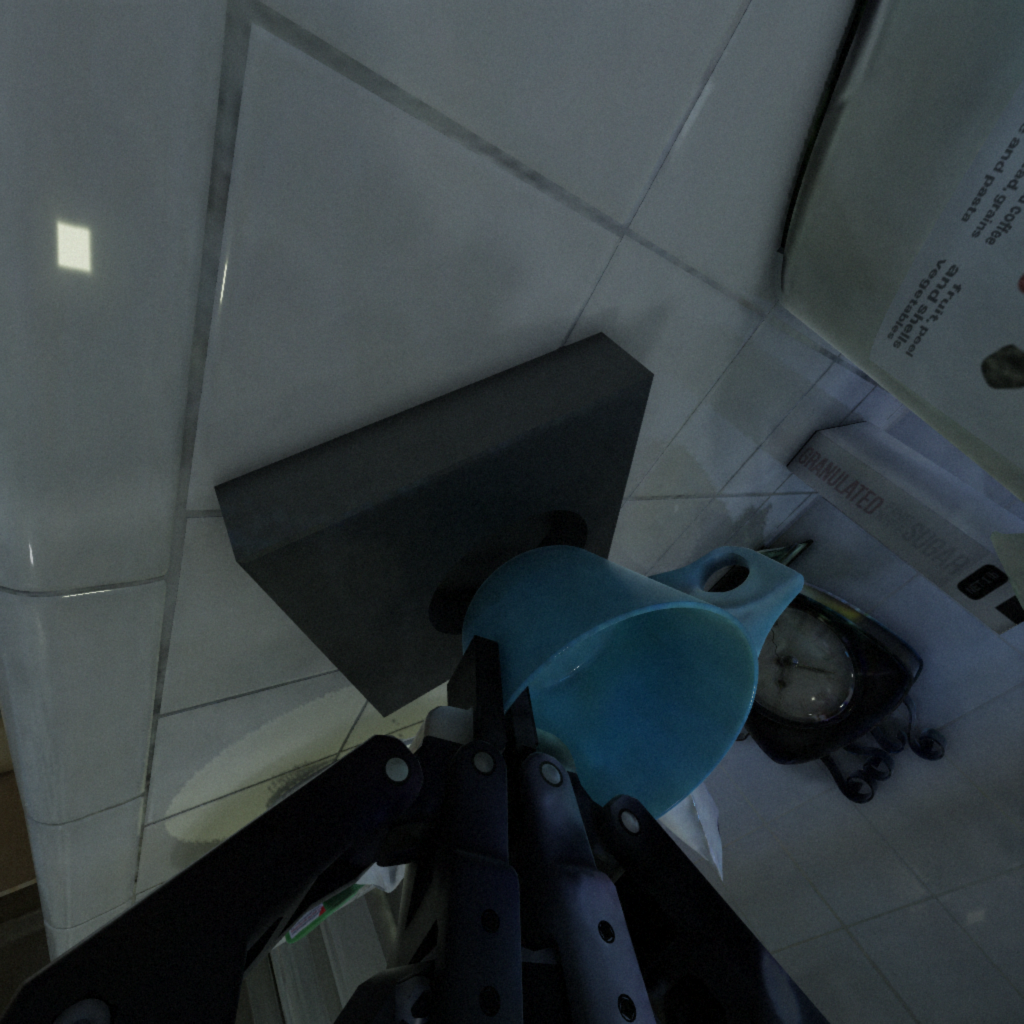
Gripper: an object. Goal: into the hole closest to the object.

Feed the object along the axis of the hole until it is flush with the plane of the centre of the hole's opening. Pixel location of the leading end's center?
x=515, y=580
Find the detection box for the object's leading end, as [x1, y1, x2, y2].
[462, 543, 610, 680]
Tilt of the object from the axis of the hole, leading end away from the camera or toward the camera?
Away
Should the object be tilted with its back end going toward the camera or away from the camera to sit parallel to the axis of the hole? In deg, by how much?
Away, 26.2°
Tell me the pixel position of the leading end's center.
x=539, y=615
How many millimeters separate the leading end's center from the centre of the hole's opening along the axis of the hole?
20 mm
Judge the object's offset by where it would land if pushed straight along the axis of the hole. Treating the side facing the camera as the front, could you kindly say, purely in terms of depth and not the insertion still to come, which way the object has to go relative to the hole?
Toward the front
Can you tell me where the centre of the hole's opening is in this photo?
x=512, y=576
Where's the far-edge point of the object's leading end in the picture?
x=570, y=660
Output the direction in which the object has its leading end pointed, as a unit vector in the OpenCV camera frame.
[-0.36, -0.40, 0.84]
